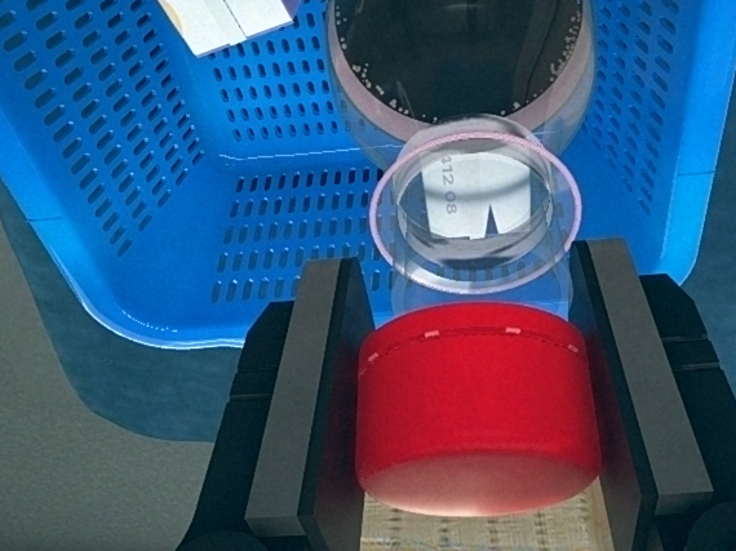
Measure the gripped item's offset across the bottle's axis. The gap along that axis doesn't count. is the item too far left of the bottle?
yes

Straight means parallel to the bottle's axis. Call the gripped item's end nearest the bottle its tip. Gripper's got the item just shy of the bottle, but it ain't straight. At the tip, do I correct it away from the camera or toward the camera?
Away

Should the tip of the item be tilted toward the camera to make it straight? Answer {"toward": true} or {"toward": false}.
{"toward": false}

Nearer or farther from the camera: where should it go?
nearer
